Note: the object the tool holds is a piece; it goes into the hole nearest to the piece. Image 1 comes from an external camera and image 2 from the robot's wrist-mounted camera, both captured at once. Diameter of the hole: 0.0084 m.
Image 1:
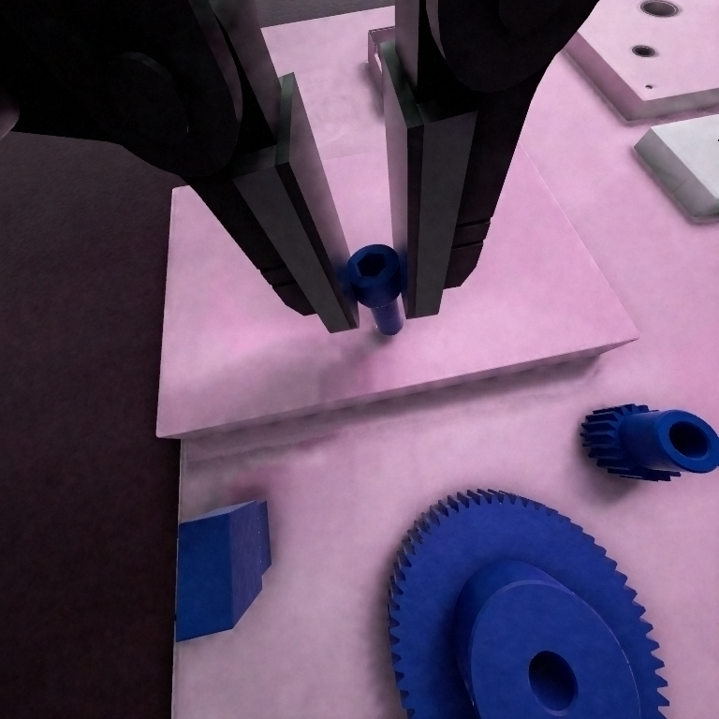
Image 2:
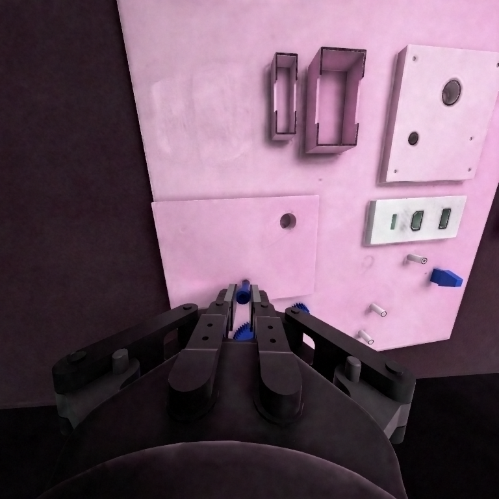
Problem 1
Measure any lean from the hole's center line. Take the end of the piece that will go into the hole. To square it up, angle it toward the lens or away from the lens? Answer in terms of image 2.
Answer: Toward the lens

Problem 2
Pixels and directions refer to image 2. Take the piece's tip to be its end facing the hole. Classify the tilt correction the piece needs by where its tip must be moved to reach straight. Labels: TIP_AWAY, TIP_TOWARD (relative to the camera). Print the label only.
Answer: TIP_TOWARD

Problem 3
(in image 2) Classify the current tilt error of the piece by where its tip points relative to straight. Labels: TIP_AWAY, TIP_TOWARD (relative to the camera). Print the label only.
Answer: TIP_AWAY

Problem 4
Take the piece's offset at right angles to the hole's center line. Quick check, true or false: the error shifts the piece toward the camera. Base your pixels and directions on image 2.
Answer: False

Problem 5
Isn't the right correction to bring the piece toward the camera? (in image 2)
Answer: Yes

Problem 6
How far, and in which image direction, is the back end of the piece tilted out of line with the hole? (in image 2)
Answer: 10° to the left

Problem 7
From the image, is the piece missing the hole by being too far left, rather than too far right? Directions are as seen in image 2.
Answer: Yes

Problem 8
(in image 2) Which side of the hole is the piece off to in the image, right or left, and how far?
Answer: Left, 0.8 mm

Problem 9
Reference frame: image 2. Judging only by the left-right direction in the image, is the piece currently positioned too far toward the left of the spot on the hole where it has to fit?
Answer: Yes
